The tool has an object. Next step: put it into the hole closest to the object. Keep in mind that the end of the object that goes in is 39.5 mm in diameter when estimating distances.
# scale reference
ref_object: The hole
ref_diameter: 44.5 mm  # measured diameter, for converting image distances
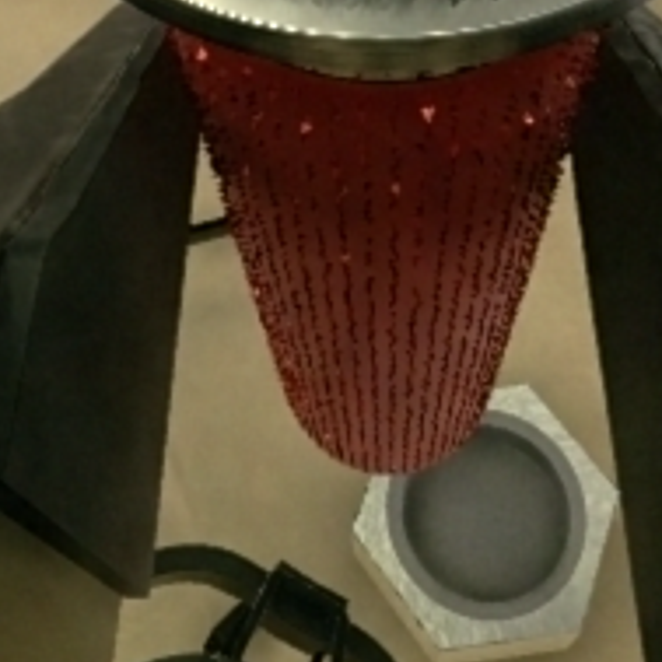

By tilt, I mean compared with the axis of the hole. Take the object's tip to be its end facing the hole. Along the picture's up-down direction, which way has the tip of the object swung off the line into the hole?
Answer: Upward
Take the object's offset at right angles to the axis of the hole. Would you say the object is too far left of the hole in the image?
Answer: Yes
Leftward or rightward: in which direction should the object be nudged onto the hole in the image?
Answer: Rightward
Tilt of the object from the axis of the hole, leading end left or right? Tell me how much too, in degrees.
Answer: 0°
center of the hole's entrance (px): [485, 510]
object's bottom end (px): [386, 369]
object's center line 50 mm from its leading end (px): [386, 302]
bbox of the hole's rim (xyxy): [401, 424, 570, 602]
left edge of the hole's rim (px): [401, 512]
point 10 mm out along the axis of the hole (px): [487, 503]
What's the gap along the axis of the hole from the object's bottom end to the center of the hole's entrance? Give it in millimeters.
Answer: Hard to tell when looking along the axis: probably 101 to 144 mm. A look from the side would settle it.
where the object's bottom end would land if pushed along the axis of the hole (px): [392, 508]
